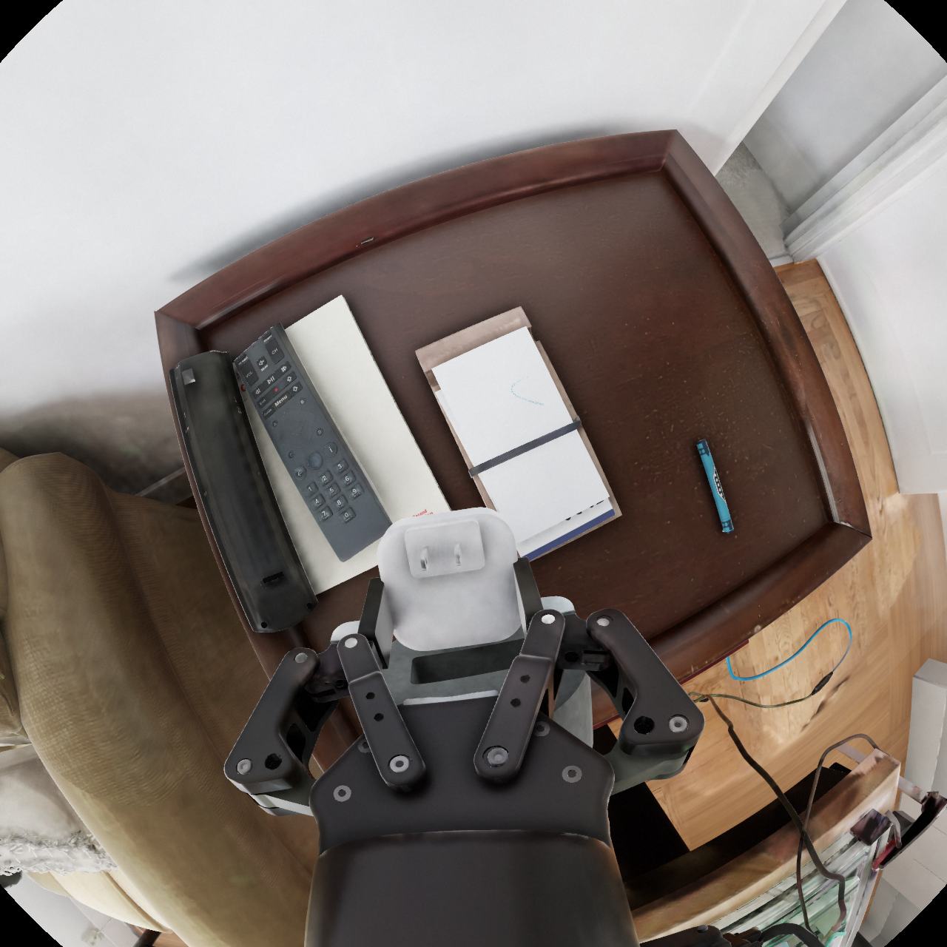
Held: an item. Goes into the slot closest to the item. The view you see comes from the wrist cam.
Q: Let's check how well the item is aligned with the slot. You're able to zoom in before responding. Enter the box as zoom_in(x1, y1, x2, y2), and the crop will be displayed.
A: zoom_in(330, 460, 620, 750)
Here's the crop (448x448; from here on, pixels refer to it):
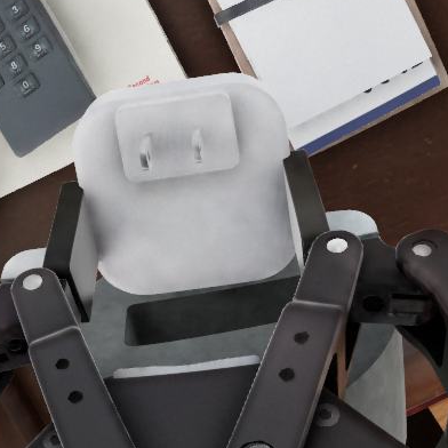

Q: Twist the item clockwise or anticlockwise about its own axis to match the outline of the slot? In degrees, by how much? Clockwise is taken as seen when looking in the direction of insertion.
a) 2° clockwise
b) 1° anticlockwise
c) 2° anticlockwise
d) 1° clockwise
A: c

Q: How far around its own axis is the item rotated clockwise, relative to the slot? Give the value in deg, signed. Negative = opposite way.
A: 2

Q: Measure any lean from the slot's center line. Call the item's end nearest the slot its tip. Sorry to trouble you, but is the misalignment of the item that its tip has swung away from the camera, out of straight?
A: No

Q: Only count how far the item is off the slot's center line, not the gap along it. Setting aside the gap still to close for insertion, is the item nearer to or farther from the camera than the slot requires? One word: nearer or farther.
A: farther

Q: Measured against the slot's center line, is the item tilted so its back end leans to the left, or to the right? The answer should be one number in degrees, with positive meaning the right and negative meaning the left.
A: 2

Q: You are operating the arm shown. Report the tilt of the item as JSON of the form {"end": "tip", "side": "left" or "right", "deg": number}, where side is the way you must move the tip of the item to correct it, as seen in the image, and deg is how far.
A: {"end": "tip", "side": "right", "deg": 2}
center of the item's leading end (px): x=202, y=274
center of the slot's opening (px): x=223, y=310
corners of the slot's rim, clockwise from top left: x=127, y=304, x=315, y=271, x=330, y=312, x=122, y=348
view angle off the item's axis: 61°
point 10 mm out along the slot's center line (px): x=217, y=284
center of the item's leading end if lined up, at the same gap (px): x=215, y=276
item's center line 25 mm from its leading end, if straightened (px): x=186, y=202
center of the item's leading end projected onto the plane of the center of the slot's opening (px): x=210, y=307
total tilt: 4°
